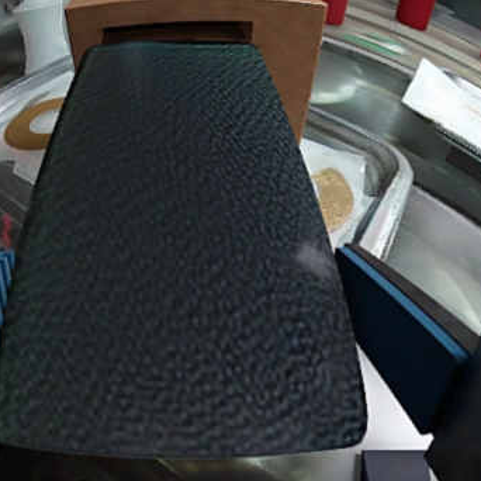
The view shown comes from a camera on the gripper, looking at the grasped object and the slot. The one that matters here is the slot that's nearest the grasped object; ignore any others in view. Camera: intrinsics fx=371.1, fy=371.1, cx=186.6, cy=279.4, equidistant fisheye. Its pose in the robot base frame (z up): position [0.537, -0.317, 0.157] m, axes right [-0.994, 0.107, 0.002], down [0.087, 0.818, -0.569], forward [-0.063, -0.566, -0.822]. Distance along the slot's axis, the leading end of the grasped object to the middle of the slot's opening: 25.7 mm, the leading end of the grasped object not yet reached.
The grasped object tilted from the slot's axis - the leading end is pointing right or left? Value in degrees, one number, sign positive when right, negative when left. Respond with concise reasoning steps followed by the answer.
Leading end at [172, 47]
50 mm back along its center line: [171, 107]
If it were straight, that would be at [184, 94]
The difference has a component of 15.9 px left
At about 2.9 px/mm, that's 15.9 / 2.9 = 5.5 mm
Its rear end leans asin(5.5 / 50) = 6° that way, so its leading end points right
So: 6
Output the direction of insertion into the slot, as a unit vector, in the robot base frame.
[0.01, -1.00, 0.00]
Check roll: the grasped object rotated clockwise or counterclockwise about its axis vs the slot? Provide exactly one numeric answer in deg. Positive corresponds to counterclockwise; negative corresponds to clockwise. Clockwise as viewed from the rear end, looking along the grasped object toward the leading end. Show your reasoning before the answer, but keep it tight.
Across its leading end, its midline runs from [94, 52] to [250, 49]
Matched to the slot, that would run from [94, 53] to [250, 49]
So it's rolled about 1° clockwise
So: -1
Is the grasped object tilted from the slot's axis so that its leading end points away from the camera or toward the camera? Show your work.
Leading end at [172, 47]
50 mm back along its center line: [171, 107]
If it were straight, that would be at [184, 94]
The difference has a component of 9.2 px away from the camera
At about 2.47 px/mm, that's 9.2 / 2.47 = 3.7 mm
Its rear end leans asin(3.7 / 50) = 4° that way, so its leading end points toward the camera
So: Toward
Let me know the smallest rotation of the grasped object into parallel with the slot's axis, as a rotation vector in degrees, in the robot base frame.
[6, 0, 5]
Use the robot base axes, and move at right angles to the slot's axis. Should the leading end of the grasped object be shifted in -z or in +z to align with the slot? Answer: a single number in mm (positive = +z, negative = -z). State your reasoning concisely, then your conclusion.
Move right ≈ 4.1 mm, along [-0.97, -0.01, 0.25]
Move away from the camera ≈ 1.2 mm, along [-0.25, 0.00, -0.97]
z: 4.1 × 0.25 + 1.2 × -0.97 = -0.1 mm
So: -0.1
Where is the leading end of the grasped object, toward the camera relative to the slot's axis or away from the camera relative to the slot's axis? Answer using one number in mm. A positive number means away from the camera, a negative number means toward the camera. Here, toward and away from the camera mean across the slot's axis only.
-1.2
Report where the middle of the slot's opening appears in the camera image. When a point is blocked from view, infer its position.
[176, 32]
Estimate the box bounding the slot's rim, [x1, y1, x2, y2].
[96, 21, 253, 49]
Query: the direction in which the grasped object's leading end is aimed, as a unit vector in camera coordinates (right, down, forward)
[-0.03, -0.87, 0.48]
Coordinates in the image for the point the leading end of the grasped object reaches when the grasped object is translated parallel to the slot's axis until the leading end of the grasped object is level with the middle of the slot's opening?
[167, 32]
